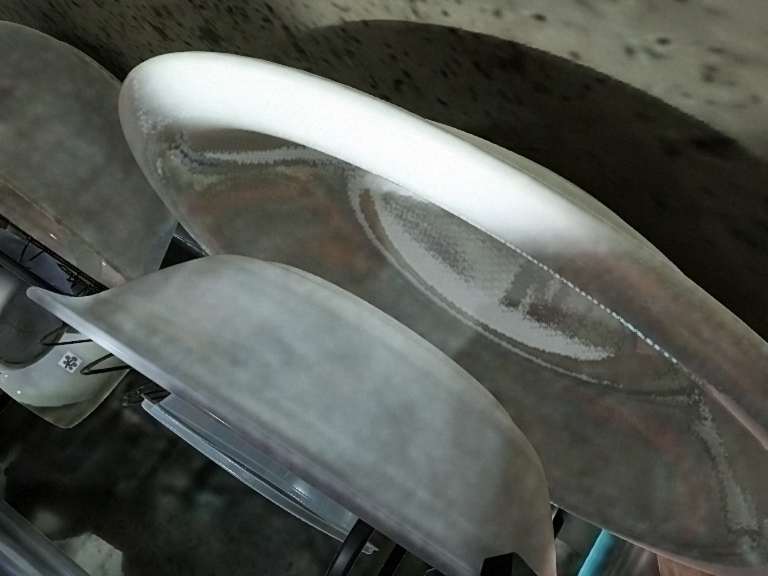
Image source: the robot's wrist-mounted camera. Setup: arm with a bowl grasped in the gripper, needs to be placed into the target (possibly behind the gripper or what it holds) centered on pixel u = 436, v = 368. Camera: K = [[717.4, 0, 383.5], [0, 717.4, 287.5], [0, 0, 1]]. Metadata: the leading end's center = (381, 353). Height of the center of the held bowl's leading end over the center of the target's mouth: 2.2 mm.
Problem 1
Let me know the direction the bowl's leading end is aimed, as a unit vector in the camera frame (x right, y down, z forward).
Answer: [0.54, -0.80, 0.27]
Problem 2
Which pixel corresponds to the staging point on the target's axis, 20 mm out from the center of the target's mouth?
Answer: (398, 426)
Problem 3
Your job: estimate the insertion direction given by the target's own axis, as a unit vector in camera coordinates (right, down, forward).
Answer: [0.55, -0.79, 0.28]
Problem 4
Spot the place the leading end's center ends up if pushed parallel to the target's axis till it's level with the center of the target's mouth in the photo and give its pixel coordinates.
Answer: (385, 347)
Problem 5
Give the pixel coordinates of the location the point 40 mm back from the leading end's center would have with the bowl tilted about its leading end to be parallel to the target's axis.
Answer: (307, 463)
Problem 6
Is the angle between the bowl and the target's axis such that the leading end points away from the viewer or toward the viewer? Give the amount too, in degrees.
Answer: toward, 0.4°
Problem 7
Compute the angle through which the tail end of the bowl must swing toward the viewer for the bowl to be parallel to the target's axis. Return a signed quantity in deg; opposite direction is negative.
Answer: 0.4
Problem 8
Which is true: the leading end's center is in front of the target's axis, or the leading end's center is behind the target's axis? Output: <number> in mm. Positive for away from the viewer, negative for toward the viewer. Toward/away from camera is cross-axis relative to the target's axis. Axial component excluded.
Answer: 15.6
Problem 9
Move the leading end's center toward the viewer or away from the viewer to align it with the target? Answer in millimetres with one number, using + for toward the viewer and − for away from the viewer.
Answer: 15.6
